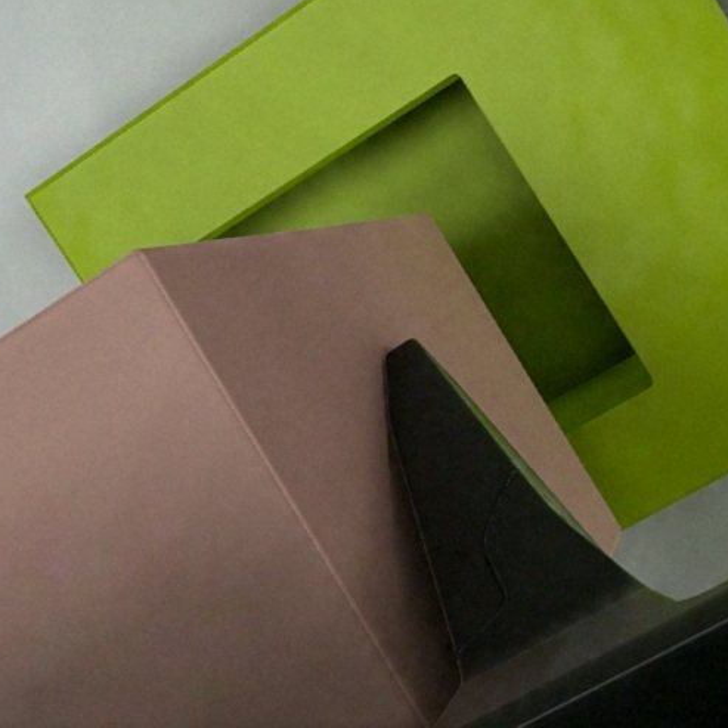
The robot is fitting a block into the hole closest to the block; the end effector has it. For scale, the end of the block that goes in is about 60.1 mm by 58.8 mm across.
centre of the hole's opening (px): (400, 324)
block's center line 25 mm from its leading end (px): (322, 494)
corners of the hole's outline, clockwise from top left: (156, 267), (458, 69), (655, 384), (346, 558)
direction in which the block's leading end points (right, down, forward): [0.27, -0.09, 0.96]
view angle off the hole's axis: 15°
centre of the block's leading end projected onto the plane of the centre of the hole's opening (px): (381, 439)
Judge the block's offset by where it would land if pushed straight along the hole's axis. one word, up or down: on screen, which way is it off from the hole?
down
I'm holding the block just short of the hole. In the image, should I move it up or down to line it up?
up
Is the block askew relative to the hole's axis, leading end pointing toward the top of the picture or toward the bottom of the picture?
down
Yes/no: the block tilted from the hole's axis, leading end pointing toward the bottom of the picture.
yes
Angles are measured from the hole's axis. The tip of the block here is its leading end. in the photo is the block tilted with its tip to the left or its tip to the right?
right
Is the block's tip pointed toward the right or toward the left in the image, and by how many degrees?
Toward the right, 6°
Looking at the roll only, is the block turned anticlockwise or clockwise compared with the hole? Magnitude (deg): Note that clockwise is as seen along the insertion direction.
0°
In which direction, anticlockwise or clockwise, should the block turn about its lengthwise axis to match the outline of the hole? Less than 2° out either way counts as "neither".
neither
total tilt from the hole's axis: 8°
